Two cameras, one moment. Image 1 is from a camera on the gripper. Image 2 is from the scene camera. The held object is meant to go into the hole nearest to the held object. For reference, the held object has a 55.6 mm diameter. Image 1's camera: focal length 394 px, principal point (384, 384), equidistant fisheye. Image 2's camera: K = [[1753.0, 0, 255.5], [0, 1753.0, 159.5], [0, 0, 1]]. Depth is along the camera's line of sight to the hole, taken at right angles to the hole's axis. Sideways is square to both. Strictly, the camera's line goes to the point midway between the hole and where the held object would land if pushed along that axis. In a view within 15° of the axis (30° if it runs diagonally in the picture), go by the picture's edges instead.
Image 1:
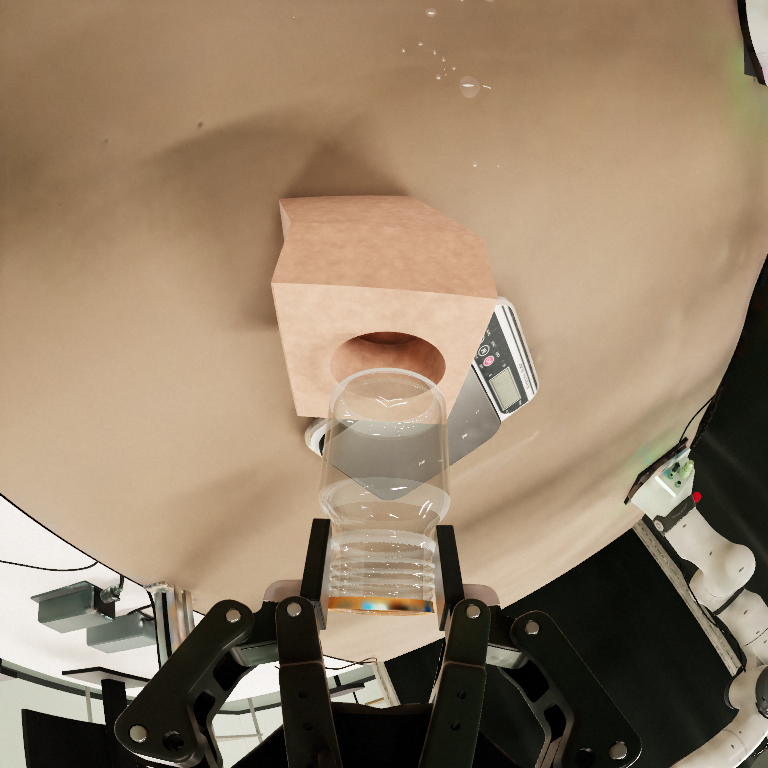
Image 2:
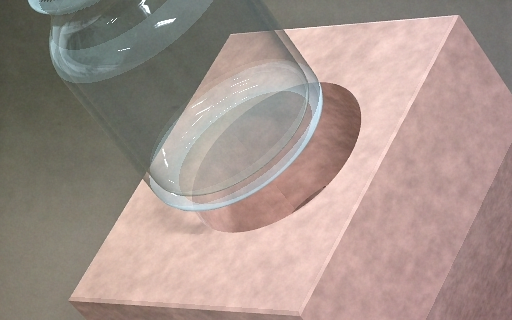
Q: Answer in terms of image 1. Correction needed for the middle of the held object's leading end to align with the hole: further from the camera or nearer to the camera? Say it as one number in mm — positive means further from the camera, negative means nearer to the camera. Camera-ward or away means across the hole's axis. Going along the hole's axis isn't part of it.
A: -7.1
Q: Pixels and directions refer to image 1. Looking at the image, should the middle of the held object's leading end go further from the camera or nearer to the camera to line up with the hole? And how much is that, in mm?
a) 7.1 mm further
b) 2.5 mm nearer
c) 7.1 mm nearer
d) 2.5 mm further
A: c
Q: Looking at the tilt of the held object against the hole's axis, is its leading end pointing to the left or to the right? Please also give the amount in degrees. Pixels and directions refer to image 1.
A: 1° right
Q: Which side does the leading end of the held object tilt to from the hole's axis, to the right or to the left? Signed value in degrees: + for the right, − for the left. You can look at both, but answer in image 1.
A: 1
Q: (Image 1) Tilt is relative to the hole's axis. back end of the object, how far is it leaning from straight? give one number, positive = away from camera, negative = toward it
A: -3°
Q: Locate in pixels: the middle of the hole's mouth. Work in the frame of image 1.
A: (387, 369)
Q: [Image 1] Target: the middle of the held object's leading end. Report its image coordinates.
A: (388, 398)
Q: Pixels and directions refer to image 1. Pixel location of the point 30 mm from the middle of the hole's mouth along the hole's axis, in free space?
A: (386, 424)
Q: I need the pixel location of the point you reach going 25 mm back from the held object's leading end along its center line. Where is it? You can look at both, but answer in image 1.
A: (386, 444)
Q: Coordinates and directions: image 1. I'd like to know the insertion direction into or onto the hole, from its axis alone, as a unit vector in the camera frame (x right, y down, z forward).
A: [0.02, -0.83, 0.55]
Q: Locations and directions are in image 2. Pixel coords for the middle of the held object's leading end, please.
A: (244, 146)
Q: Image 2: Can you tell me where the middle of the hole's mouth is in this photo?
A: (275, 155)
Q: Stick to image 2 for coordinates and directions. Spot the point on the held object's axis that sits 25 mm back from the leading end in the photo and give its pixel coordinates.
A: (196, 83)
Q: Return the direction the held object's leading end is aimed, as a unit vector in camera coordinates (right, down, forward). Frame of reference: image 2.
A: [0.52, 0.68, 0.51]
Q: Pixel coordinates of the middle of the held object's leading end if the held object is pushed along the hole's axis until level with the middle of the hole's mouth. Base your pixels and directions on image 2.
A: (267, 174)
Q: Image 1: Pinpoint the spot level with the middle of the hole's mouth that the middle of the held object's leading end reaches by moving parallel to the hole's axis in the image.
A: (388, 378)
